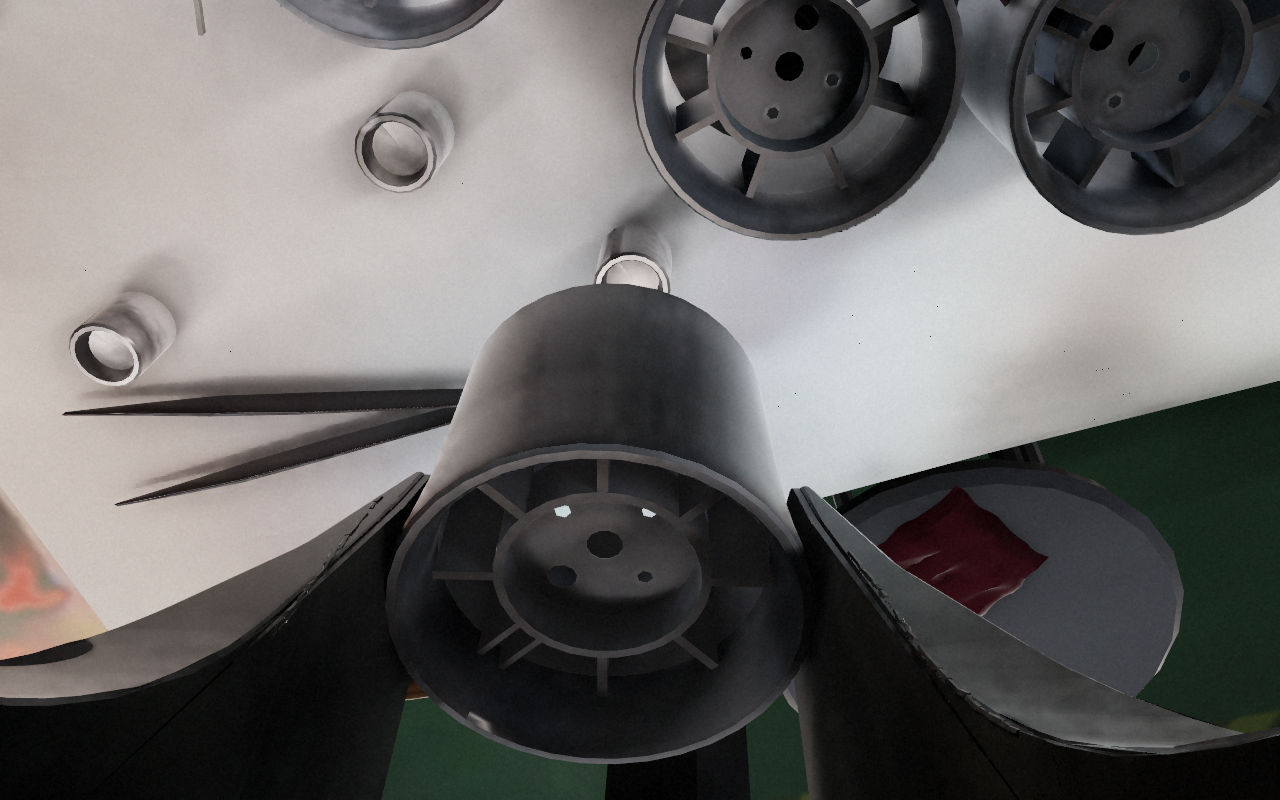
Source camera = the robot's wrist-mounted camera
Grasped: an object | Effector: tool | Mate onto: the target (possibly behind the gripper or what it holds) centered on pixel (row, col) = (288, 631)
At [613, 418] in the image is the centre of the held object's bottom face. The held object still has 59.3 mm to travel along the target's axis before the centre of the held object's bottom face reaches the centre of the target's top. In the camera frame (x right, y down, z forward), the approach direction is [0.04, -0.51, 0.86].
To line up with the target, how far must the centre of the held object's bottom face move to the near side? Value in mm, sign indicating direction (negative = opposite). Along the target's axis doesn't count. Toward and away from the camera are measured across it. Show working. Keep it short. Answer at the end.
Leading end at [613, 418], target at [631, 288]
Gap along the axis ≈ 59.3 mm
Pushed straight on, it lands at [631, 280]
Its miss has a component of 7.5 px to the near side
Scale that way ≈ 4.01 px/mm
Offset = 7.5 / 4.01 = 1.9 mm
=> -1.9

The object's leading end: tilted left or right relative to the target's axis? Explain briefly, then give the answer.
Leading end at [613, 418]
50 mm back along its center line: [599, 624]
If it were straight, that would be at [587, 620]
The difference has a component of 12.4 px right
At about 7.63 px/mm, that's 12.4 / 7.63 = 1.6 mm
Its rear end leans asin(1.6 / 50) = 2° that way, so its leading end points left
=> Left

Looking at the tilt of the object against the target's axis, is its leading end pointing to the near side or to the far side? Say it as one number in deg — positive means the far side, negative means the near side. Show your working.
Leading end at [613, 418]
50 mm back along its center line: [599, 624]
If it were straight, that would be at [587, 620]
The difference has a component of 2.4 px to the far side
At about 5.62 px/mm, that's 2.4 / 5.62 = 0.4 mm
Its rear end leans asin(0.4 / 50) = 0° that way
=> 0

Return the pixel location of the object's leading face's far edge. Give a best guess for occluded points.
[598, 533]

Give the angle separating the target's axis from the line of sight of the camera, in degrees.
24

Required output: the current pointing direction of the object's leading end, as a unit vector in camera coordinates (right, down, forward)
[0.01, -0.52, 0.85]
